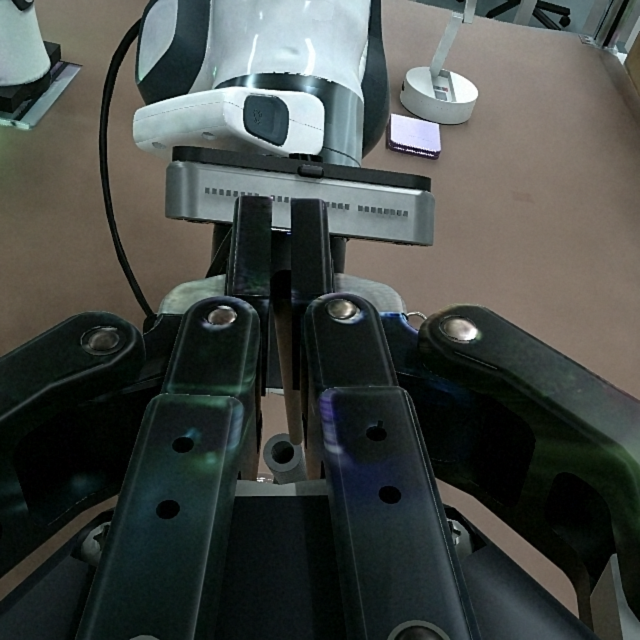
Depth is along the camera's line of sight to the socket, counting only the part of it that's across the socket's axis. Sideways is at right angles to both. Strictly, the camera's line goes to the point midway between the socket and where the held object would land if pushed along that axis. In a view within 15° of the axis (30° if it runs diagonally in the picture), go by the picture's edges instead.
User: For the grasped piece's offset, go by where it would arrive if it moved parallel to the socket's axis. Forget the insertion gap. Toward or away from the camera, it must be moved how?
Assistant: Away from the camera
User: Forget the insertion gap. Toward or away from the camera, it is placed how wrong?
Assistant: Too much toward the camera
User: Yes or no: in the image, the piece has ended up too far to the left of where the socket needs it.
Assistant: No
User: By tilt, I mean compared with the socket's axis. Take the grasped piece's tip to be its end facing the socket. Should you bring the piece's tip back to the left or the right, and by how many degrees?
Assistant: The right, 2.6°
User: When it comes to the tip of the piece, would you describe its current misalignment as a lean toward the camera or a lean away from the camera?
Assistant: Away
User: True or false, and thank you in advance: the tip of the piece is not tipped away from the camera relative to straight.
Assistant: False
